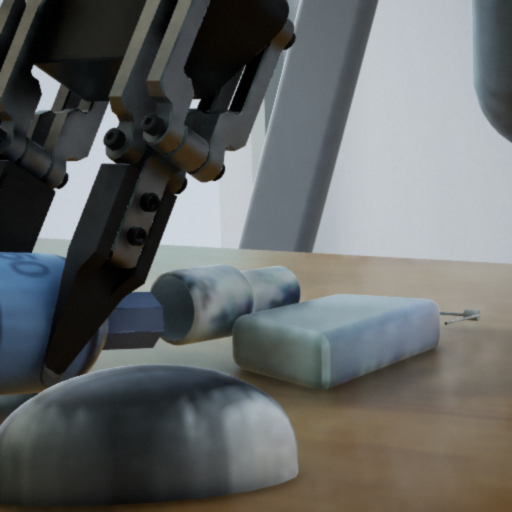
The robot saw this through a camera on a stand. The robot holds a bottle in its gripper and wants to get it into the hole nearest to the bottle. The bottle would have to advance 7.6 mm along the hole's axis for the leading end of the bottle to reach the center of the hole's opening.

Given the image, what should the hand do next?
Tilt the bottle's rear end 6° toward the bottom of the picture, pivoting on its leading end. Move the bottle 2.2 mm toward the top of the picture and 4.3 mm toward the viewer. Then guide it straight in.
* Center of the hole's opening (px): [171, 308]
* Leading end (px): [143, 320]
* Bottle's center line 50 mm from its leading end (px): [11, 323]
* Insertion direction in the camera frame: [0.68, -0.09, 0.73]
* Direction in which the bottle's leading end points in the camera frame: [0.67, 0.01, 0.74]
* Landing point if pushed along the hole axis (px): [162, 317]
